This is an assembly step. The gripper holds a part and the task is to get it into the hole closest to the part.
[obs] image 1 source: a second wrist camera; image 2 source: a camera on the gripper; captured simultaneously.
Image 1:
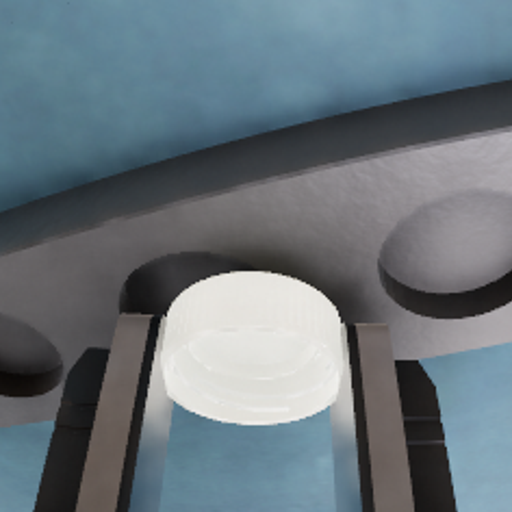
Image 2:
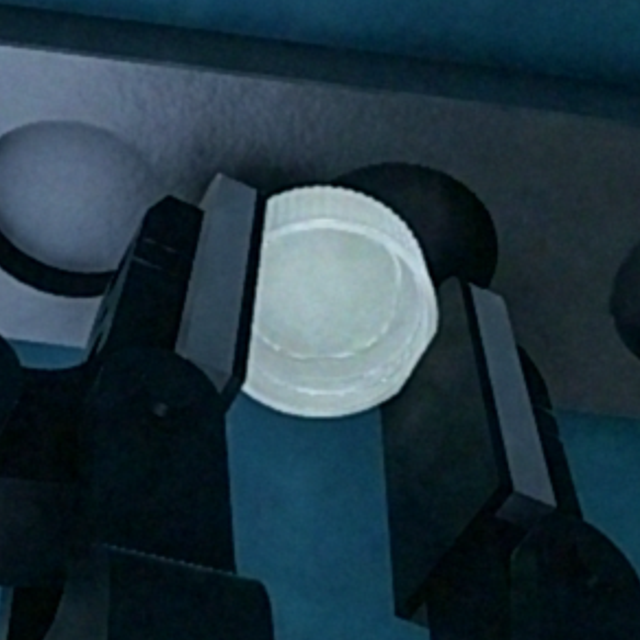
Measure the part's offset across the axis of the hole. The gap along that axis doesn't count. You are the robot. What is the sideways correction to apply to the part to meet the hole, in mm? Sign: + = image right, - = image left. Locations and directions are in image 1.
-9.2 mm
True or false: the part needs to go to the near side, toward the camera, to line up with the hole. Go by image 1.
False
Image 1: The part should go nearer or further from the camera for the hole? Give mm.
Further, 5.2 mm.
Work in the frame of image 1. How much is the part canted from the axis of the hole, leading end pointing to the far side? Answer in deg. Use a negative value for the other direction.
-4
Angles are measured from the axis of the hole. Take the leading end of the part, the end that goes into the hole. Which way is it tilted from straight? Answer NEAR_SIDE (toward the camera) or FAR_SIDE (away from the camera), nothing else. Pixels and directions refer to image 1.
NEAR_SIDE
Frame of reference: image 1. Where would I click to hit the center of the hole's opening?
(201, 313)
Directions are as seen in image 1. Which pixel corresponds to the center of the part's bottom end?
(253, 325)
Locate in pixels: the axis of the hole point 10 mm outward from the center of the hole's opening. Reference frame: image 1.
(196, 357)
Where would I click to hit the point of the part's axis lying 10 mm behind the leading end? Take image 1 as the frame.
(251, 376)
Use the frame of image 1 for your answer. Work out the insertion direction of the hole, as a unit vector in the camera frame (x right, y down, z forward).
[0.01, -0.75, 0.66]
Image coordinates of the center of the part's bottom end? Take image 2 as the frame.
(319, 277)
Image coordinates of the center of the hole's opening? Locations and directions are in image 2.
(393, 254)
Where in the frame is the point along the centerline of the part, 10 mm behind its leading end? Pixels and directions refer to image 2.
(322, 318)
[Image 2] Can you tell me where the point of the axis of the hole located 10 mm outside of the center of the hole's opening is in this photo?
(397, 295)
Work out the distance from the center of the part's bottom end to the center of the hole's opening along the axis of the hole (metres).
0.0064 m
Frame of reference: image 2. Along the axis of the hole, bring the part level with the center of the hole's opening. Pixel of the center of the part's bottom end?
(319, 251)
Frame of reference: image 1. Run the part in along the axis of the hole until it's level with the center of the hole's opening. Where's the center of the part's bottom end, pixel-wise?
(254, 297)
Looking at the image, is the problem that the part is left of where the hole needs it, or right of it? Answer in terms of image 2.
It's left of it.
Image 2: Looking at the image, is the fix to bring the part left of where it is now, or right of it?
The fix is to bring it right.
